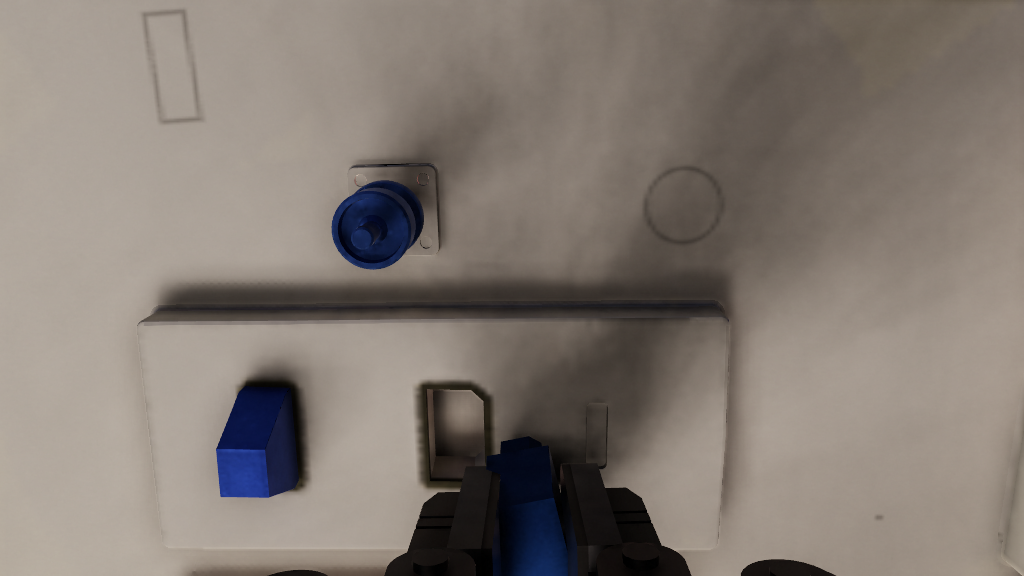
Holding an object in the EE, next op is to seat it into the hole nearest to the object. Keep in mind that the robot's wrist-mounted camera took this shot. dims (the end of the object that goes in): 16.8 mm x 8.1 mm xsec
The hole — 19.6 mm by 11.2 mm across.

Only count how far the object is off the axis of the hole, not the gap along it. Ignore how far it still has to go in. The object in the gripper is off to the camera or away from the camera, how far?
Away from the camera, 6.0 mm.
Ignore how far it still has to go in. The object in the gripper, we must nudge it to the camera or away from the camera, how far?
To the camera, 6.0 mm.
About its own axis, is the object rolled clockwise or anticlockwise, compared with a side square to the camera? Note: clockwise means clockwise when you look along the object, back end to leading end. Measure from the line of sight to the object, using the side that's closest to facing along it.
Anticlockwise
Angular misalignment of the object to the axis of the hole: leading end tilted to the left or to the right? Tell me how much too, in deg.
Left, 1.5 degrees
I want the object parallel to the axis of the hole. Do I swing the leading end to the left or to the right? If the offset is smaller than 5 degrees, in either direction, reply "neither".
neither
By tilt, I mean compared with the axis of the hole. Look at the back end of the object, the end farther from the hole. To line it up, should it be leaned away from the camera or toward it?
Toward it
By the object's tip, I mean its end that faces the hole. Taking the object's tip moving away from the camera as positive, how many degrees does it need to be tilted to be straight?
5.8°
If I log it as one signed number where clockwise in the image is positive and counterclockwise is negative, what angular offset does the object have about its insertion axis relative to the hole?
-12.3°
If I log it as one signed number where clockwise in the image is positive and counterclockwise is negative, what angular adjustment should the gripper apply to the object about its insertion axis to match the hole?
12.3°
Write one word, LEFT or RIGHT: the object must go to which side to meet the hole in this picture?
LEFT
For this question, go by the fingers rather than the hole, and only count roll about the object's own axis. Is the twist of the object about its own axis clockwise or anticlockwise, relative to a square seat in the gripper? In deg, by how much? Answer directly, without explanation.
Anticlockwise, 10.9 degrees
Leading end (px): (528, 473)
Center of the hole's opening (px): (455, 436)
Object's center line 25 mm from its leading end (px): (531, 552)
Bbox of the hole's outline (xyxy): [427, 390, 484, 480]
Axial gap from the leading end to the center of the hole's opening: 1.5 mm
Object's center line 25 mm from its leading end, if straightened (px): (529, 539)
